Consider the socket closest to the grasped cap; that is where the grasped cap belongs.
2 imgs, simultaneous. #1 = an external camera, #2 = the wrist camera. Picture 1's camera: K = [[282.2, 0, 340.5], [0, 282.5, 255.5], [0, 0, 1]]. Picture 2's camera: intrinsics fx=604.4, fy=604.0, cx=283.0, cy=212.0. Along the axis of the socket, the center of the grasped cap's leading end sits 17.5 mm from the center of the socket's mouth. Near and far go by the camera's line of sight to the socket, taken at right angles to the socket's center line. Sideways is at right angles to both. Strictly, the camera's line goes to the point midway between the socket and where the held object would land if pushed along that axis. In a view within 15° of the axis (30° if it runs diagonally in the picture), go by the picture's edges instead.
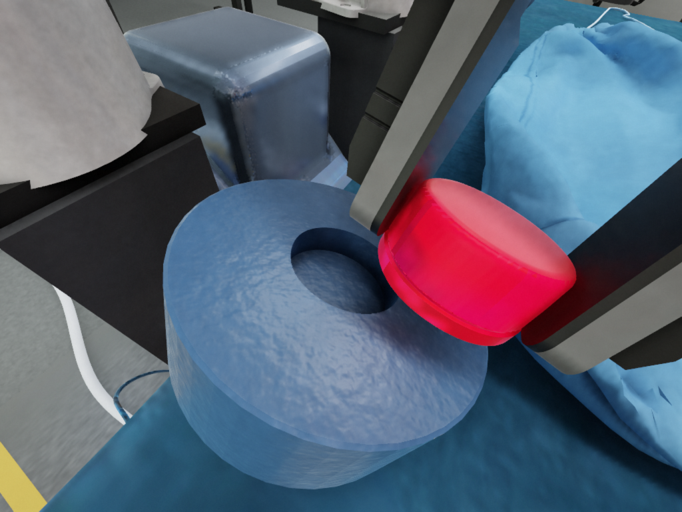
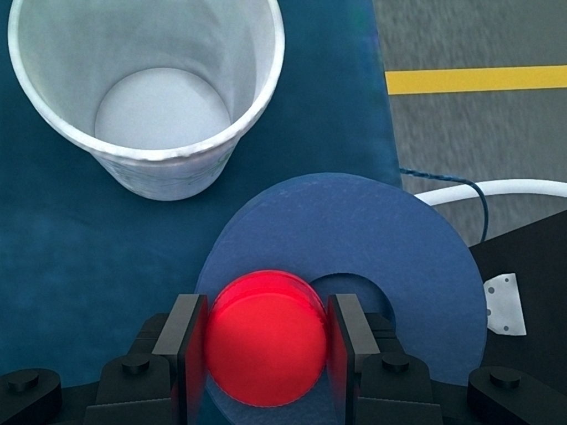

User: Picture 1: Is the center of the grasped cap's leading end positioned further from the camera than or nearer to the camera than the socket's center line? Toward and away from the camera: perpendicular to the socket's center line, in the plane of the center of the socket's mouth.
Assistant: Nearer
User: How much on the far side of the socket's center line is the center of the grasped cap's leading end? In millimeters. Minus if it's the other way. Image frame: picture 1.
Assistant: -7.2
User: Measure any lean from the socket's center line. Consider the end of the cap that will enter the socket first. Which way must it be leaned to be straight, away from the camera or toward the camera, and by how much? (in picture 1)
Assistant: Away from the camera, 3°
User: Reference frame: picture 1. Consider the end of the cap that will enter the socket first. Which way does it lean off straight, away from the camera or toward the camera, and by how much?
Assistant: Toward the camera, 3°
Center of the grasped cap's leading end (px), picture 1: (443, 279)
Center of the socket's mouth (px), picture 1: (347, 265)
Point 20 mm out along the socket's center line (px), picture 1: (378, 207)
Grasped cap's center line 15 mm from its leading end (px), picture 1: (493, 224)
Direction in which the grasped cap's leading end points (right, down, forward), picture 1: [-0.39, 0.71, 0.58]
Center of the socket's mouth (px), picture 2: (340, 326)
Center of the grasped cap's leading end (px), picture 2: (268, 327)
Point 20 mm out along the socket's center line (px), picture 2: (349, 349)
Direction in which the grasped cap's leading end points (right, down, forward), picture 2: [-0.01, -0.16, 0.99]
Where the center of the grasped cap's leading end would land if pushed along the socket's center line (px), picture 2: (267, 309)
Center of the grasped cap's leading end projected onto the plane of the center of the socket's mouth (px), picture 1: (403, 325)
